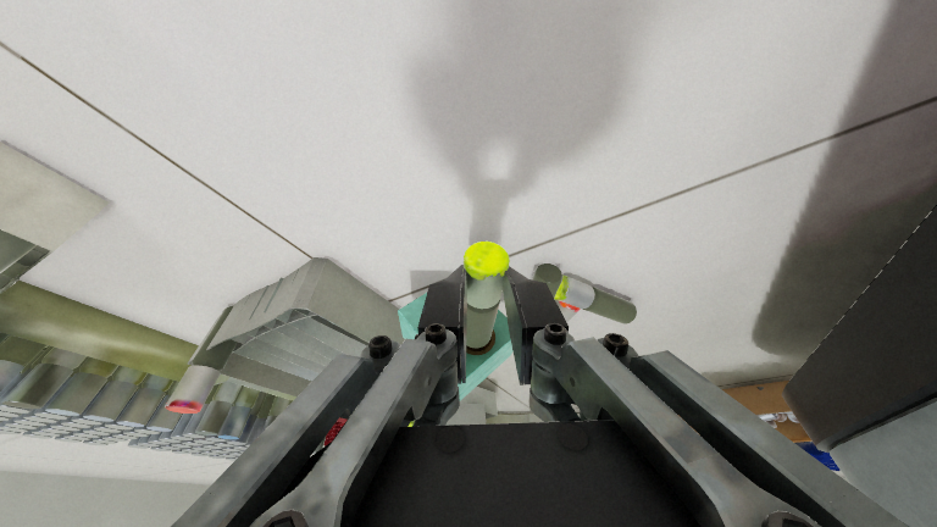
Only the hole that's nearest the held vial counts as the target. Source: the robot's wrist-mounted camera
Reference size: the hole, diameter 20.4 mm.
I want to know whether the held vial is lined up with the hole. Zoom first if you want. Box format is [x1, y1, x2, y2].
[420, 240, 550, 370]
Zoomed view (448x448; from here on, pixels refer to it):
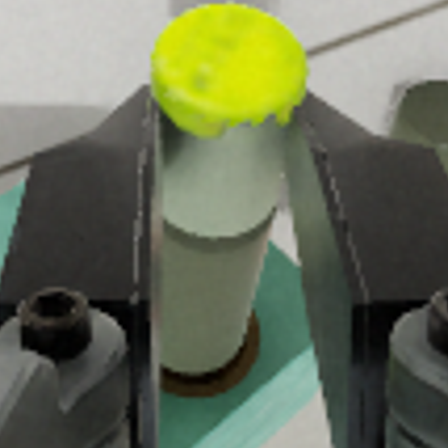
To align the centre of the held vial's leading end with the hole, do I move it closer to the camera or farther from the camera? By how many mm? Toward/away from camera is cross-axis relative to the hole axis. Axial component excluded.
closer, 0.3 mm
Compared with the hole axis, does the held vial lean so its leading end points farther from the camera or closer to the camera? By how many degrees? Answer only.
farther, 4 degrees
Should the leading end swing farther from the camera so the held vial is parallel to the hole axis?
no
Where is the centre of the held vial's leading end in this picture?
(190, 325)
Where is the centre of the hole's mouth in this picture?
(191, 331)
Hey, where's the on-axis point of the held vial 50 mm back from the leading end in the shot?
(212, 179)
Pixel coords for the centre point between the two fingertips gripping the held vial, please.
(219, 101)
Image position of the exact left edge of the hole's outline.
(137, 320)
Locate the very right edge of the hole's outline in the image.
(247, 343)
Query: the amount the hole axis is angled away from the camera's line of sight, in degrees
28 degrees
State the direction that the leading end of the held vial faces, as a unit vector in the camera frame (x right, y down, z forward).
[-0.04, 0.61, 0.79]
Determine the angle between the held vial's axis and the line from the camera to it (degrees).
24 degrees
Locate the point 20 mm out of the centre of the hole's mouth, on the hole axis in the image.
(202, 275)
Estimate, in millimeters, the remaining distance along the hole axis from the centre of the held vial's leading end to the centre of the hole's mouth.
1.8 mm
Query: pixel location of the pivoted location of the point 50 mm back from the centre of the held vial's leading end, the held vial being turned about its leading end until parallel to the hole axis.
(222, 160)
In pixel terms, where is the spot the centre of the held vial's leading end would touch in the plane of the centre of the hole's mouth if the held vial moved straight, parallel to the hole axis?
(189, 329)
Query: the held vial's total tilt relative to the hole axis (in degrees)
4 degrees
